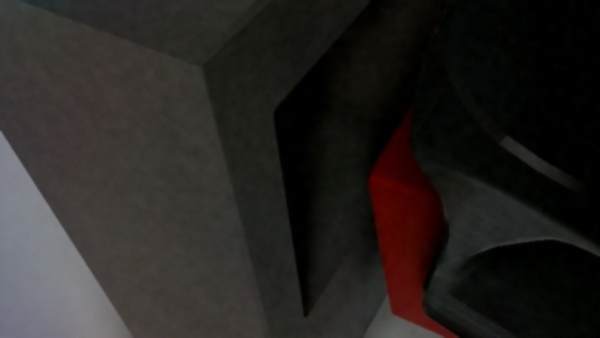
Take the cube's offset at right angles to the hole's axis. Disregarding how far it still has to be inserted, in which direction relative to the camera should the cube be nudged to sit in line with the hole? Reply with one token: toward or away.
toward

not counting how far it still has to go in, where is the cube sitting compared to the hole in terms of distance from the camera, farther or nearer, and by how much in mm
farther, 28.3 mm

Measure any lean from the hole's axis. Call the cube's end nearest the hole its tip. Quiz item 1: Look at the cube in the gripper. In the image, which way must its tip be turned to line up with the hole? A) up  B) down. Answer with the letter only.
A

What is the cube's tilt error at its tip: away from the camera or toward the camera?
The tip is off by 3.5° away from the camera.

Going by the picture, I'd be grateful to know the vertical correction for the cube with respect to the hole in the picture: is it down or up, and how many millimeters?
Up, 2.3 mm

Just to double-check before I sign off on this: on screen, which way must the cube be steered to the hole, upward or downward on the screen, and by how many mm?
Upward, 2.3 mm
